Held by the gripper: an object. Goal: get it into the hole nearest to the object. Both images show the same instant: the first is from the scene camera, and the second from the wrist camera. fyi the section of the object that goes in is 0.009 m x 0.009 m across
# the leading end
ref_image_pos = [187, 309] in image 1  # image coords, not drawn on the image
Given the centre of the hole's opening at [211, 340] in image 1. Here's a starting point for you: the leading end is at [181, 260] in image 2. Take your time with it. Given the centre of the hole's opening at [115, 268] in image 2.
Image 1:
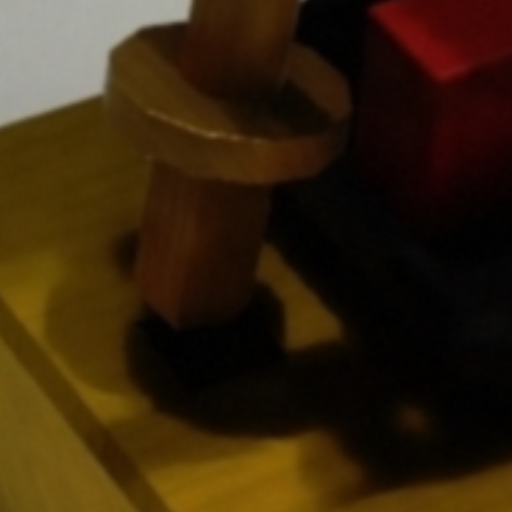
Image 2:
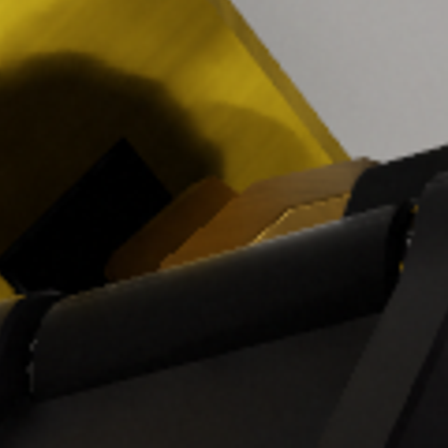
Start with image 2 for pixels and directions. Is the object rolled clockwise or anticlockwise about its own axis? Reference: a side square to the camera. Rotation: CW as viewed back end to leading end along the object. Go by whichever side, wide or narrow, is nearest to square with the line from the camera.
Clockwise
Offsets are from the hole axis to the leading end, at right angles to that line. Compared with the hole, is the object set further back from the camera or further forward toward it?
Further back
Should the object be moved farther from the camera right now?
No
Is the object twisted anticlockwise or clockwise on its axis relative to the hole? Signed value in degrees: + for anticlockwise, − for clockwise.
+1
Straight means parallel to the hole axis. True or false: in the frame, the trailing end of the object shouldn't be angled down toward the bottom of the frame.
True
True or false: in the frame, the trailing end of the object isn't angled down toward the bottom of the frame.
False
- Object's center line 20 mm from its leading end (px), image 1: [219, 139]
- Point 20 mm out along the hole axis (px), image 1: [220, 192]
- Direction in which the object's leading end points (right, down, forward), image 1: [-0.18, 0.83, 0.52]
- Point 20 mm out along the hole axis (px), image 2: [265, 297]
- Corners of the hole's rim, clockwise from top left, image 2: [3, 264], [122, 148], [221, 271], [107, 387]
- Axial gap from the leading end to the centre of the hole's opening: 4.3 mm
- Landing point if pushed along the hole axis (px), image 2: [151, 254]
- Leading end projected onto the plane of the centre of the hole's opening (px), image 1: [185, 340]
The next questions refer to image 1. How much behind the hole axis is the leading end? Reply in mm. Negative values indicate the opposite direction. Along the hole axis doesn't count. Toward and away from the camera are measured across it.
-0.4
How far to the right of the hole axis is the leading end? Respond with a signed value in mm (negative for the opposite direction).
-2.6
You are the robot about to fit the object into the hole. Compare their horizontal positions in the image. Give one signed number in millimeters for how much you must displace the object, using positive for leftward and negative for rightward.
-2.6 mm
